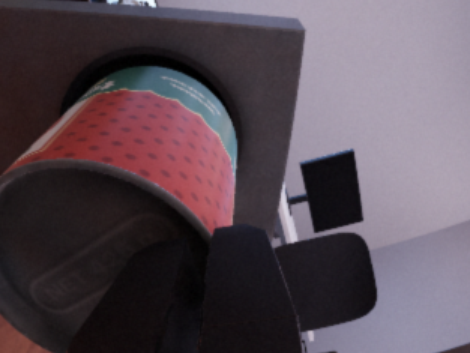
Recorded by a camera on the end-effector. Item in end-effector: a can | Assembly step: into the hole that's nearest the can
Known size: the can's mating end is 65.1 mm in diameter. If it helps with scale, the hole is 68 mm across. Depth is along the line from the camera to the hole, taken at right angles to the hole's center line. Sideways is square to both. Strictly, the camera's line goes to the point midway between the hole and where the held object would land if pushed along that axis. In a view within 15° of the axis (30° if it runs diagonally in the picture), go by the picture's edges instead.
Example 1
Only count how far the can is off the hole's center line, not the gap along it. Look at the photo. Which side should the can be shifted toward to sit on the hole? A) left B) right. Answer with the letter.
A
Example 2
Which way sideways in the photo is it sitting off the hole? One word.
right
